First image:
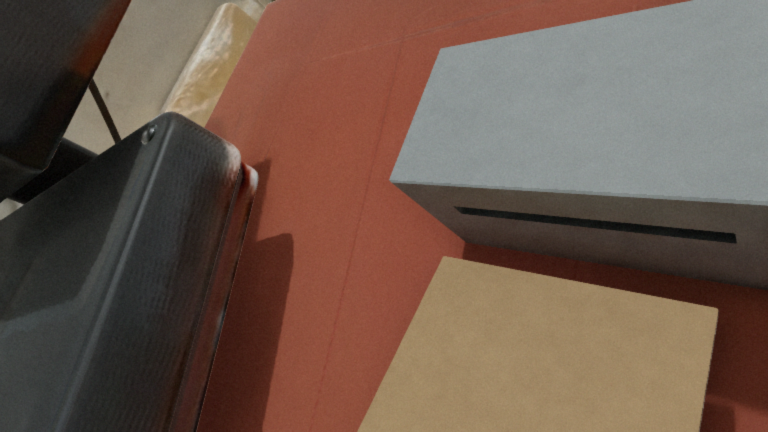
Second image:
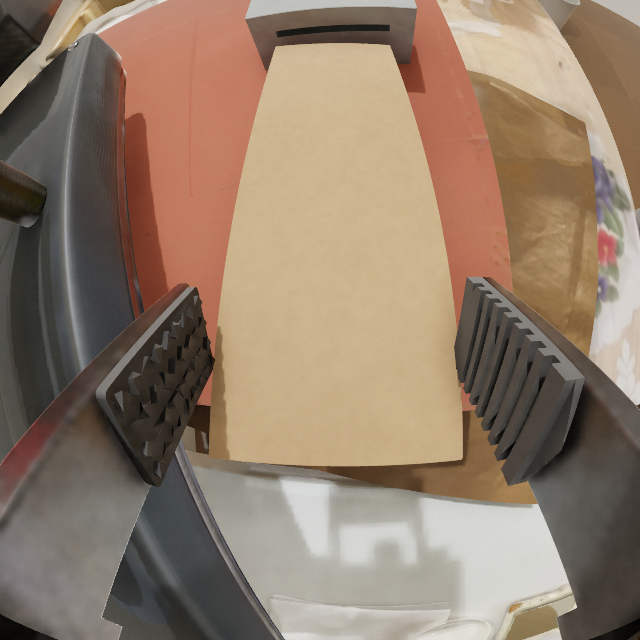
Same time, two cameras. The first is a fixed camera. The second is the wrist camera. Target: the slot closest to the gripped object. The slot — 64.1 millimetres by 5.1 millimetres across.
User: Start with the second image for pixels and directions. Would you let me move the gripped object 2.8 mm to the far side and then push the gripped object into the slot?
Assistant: No. That move goes the wrong way. Swing the gripped object's tail end 14° to the far side, pivoting on its leading end. Turn it 4° counterclockwise, as seen from its tail end. Shift the gripped object 2.8 mm to the near side. Then slide it straight in.
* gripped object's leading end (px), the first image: (557, 280)
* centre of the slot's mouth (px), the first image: (568, 221)
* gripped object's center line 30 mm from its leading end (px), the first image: (515, 401)
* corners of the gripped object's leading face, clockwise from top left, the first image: (443, 255), (719, 308), (718, 315), (446, 261)
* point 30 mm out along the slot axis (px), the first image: (535, 343)
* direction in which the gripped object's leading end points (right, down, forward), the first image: [0.46, -0.78, 0.43]
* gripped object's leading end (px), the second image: (332, 45)
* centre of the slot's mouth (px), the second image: (332, 28)
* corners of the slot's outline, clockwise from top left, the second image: (275, 31), (390, 24), (389, 31), (277, 37)
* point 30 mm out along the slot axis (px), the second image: (332, 58)
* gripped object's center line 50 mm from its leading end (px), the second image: (334, 87)
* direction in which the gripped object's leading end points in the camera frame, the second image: [0.02, -0.96, 0.30]
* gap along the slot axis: 14.1 mm
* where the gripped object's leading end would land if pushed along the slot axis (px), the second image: (332, 32)
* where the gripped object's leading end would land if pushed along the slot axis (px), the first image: (572, 226)
